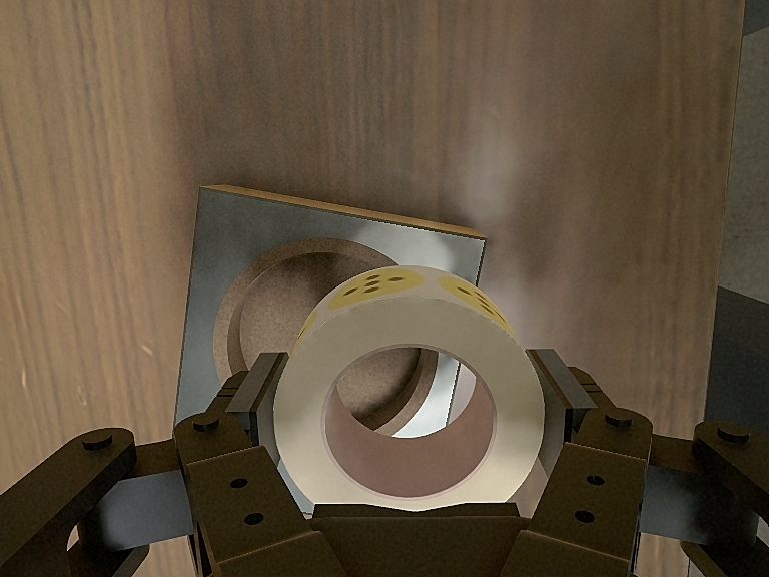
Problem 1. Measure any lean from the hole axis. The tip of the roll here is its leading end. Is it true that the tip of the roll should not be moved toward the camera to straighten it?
Yes
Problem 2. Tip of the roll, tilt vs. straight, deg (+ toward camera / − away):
5°
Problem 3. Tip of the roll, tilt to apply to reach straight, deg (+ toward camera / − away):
-5°
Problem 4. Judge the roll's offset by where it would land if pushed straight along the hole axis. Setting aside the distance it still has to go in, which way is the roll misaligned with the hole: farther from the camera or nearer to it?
Nearer
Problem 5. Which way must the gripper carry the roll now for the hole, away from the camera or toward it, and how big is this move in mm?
Away from the camera, 9.6 mm.
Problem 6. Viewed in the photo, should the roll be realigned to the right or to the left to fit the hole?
Left
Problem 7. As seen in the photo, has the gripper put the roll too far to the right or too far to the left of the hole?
It has put it too far to the right.
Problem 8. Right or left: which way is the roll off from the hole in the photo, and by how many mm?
Right, 25.7 mm
